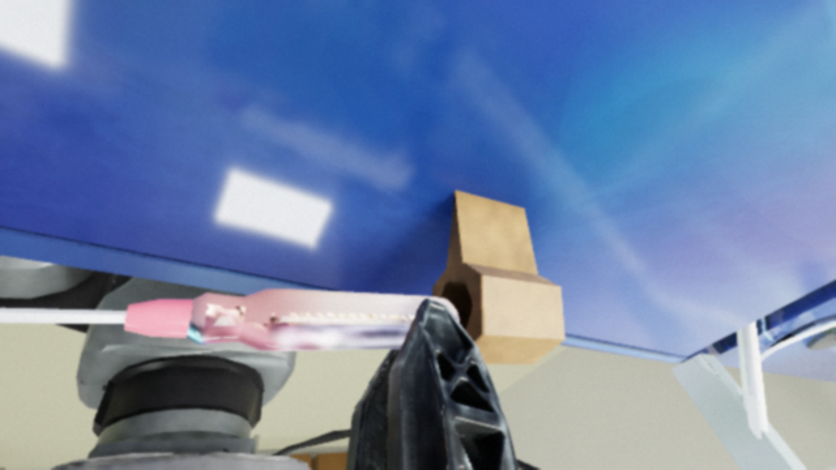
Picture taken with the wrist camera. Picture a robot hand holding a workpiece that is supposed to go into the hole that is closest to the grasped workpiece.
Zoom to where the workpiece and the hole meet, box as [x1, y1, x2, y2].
[230, 160, 540, 470]
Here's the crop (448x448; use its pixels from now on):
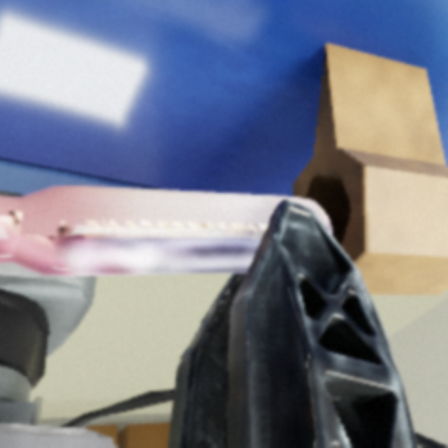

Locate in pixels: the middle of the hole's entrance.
(324, 213)

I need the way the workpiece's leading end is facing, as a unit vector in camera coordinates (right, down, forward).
[0.82, 0.15, 0.56]

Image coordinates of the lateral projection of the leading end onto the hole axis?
(319, 212)

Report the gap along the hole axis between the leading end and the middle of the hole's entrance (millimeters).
1.6

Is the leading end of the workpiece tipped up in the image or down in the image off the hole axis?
up

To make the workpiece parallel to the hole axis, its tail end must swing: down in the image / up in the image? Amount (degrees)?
2 degrees up

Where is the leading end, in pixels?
(317, 234)

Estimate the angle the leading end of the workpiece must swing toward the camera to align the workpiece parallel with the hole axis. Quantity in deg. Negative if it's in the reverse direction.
8

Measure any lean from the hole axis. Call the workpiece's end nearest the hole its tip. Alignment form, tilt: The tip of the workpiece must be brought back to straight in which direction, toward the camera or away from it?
The tip must be brought back 8° toward the camera.

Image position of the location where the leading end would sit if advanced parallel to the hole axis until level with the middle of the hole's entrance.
(322, 235)
